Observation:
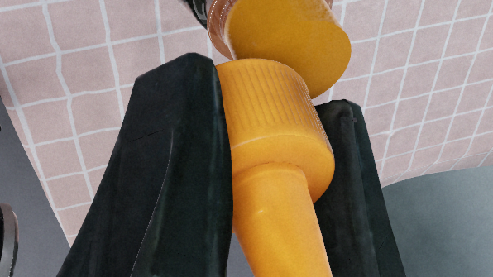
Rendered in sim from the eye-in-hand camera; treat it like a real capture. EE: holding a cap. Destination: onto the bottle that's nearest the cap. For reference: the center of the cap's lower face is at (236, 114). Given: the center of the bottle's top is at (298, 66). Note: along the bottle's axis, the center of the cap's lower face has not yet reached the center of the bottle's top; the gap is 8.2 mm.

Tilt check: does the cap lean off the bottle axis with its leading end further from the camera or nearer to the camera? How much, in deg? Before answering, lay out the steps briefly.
If it were straight, the cap would be seen about 49° from end-on
It's seen about 48° from end-on
Its back end leans 49 - 48 = 1° nearer to the camera, so its leading end points further from the camera
=> 1° further
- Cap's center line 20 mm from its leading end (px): (262, 189)
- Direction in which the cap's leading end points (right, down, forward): [-0.29, -0.69, 0.66]
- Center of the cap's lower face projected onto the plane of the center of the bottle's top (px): (225, 88)
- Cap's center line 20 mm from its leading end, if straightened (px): (265, 189)
